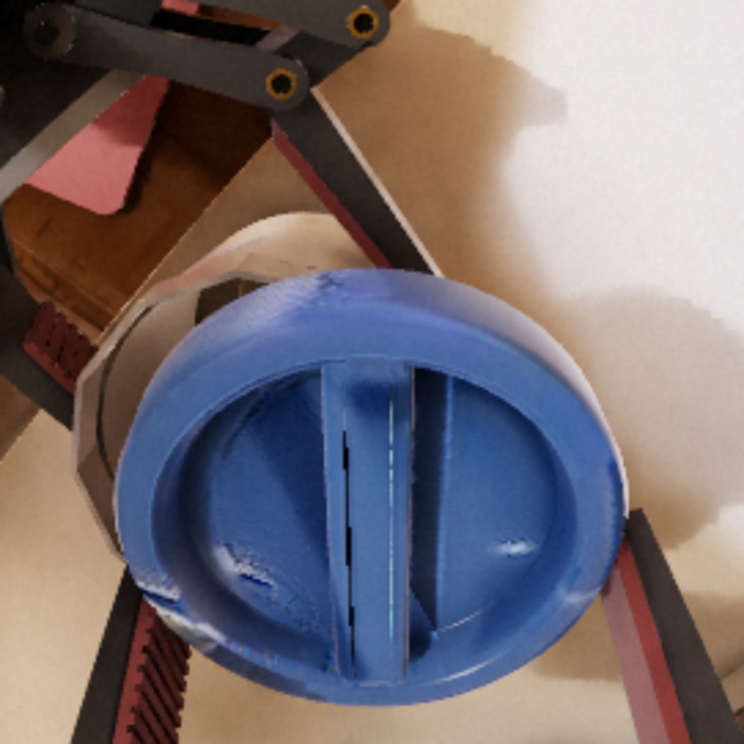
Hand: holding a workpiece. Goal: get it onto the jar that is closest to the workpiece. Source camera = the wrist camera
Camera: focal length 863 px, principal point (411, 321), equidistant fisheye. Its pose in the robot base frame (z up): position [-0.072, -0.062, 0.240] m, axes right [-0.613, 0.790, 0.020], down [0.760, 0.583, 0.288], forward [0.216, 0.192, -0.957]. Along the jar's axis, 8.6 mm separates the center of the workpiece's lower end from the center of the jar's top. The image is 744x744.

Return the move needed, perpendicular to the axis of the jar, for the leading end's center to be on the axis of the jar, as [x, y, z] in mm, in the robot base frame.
[13.7, -16.7, 0.0]

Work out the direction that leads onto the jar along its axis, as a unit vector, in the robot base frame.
[0.00, 0.00, -1.00]

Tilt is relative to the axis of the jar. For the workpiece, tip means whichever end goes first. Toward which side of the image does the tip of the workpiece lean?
Left

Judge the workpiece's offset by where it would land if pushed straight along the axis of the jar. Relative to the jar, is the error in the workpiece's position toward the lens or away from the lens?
Toward the lens

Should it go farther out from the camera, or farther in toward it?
Farther out from the camera, 5.1 mm.

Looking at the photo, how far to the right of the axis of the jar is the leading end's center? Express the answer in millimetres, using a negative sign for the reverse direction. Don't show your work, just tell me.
21.0

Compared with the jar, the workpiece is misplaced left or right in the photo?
Right

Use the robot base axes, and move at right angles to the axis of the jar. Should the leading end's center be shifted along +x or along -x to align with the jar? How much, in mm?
+x, 13.7 mm

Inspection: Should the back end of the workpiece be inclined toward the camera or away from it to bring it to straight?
The back end should be inclined 9° toward the camera.

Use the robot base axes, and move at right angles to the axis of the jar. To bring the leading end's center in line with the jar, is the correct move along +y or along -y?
-y
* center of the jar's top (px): (258, 467)
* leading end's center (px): (369, 486)
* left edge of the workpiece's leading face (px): (133, 445)
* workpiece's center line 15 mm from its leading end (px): (368, 539)
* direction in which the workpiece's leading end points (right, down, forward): [-0.04, -0.44, 0.90]
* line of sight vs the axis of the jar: 28°
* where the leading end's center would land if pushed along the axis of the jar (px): (370, 465)
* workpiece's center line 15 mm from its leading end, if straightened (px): (366, 527)
